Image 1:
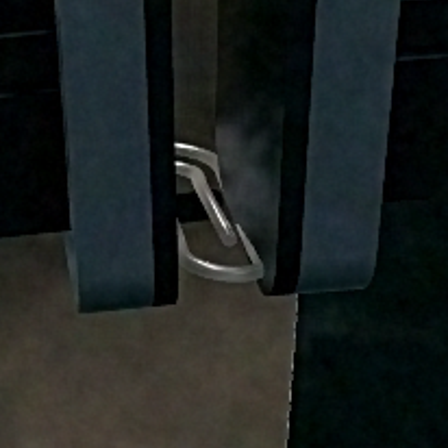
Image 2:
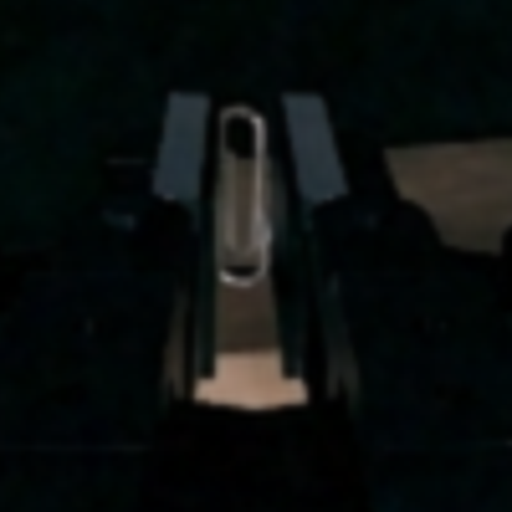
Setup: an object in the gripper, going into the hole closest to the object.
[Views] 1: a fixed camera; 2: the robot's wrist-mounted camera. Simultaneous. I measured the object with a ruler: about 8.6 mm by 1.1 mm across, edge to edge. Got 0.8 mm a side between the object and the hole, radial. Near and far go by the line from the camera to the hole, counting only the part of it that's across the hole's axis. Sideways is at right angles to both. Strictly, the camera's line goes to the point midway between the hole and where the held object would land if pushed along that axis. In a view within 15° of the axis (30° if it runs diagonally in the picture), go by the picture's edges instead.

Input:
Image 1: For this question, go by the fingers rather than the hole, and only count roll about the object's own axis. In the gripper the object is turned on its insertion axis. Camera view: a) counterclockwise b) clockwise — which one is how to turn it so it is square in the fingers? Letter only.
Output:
a
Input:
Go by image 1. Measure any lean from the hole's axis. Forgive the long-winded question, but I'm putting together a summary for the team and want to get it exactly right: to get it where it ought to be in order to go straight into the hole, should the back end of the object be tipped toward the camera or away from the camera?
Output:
Away
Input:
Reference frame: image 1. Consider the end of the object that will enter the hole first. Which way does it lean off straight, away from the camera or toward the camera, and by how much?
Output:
Away from the camera, 13°
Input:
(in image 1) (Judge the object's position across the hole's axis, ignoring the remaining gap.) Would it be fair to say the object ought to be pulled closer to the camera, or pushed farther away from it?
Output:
pushed
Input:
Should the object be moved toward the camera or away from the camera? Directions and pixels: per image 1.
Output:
away from the camera
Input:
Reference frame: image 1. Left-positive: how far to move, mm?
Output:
3 mm
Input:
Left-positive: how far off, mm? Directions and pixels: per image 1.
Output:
-3 mm
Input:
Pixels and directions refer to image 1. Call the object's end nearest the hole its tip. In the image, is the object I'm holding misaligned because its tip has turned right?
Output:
Yes
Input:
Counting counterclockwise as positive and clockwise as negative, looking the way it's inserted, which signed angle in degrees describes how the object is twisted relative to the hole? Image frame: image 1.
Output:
-10°
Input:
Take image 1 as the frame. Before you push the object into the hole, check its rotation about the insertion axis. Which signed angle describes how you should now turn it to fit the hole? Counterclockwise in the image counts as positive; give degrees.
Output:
+10°
